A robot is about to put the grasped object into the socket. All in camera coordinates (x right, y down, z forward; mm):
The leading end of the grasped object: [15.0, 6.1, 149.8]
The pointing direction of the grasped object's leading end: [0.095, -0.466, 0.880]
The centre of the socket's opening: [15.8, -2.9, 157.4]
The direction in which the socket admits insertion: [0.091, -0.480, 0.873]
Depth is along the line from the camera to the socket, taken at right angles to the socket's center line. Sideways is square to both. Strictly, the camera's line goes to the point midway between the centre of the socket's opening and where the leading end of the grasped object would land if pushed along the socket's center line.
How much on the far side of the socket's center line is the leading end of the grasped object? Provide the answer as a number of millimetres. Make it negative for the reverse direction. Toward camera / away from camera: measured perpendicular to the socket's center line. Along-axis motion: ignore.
4

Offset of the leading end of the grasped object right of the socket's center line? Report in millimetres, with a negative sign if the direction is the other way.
0

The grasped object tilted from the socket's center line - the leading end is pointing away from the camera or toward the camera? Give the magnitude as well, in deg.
1° away
